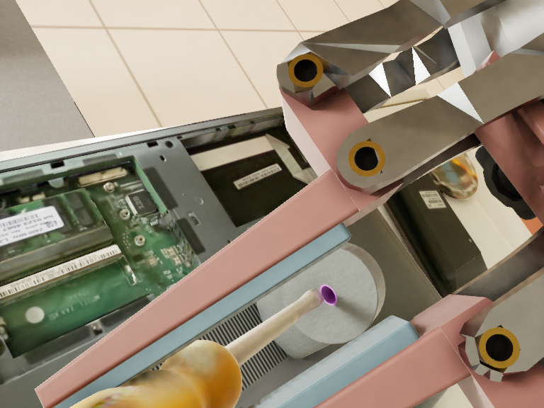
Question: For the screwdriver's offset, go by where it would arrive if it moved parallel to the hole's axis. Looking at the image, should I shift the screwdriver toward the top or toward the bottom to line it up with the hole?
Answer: Shift it toward the bottom of the image.

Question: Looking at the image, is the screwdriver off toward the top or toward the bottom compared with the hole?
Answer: It's off toward the top of the image.

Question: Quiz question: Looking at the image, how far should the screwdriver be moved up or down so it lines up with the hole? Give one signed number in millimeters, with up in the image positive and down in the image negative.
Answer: -0.9 mm

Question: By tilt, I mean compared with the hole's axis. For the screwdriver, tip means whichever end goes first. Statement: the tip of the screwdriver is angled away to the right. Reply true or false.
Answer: false

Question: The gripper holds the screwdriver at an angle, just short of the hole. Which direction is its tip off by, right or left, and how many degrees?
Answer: Left, 4 degrees

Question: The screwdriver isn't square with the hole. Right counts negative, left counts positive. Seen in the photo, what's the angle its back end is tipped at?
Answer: -4°

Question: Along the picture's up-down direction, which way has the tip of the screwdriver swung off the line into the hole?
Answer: Downward

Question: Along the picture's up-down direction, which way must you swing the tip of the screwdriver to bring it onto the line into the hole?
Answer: Upward

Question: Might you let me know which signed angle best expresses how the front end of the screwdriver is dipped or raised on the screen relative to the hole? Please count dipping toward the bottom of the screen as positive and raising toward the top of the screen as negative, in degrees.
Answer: +2°

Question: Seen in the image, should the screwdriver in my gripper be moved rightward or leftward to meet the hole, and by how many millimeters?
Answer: Rightward, 3.3 mm

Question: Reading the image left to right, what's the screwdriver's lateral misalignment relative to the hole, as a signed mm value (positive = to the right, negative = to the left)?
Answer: -3.3 mm
